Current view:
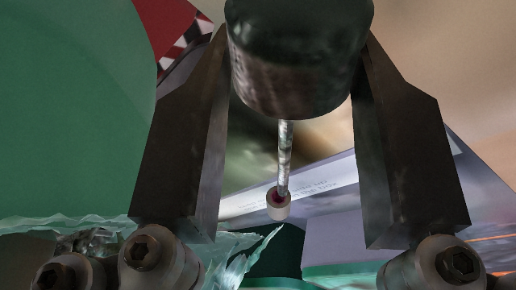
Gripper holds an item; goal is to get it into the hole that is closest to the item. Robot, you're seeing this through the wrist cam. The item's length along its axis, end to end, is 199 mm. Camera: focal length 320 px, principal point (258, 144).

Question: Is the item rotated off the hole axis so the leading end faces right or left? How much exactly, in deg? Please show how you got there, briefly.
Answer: Leading end at (282, 192)
50 mm back along its center line: (285, 147)
If it were straight, that would be at (283, 148)
The difference has a component of 1.2 px right
At about 2.03 px/mm, that's 1.2 / 2.03 = 0.6 mm
Its back end leans asin(0.6 / 50) = 1° that way, so its leading end points left
So: Left, 1°
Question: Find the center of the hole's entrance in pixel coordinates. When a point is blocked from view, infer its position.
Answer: (278, 196)
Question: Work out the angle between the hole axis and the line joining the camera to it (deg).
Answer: 24°
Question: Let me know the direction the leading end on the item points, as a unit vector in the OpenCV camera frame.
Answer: [0.04, 0.56, 0.83]
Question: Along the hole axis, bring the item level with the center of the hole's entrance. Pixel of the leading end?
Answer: (282, 199)
